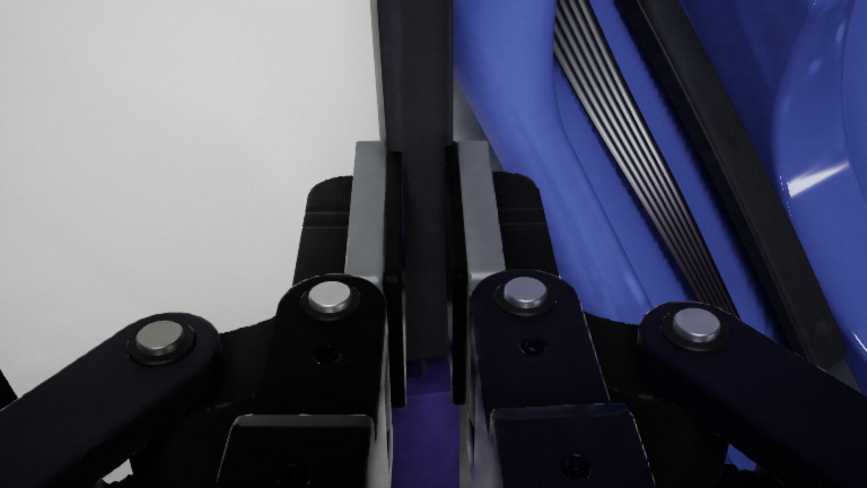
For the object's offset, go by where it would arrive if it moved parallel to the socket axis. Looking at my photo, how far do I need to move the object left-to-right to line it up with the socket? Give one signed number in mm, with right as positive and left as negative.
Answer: -5.1 mm
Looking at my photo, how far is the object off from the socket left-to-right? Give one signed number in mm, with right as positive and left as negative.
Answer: +5.1 mm
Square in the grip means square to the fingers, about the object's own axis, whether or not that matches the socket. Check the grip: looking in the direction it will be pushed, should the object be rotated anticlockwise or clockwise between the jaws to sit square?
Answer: It should be rotated clockwise between the jaws.
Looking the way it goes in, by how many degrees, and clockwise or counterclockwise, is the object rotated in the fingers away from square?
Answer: It's rotated 10.9° counterclockwise away from square.
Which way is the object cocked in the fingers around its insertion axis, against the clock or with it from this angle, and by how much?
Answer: Against the clock, 10.9°
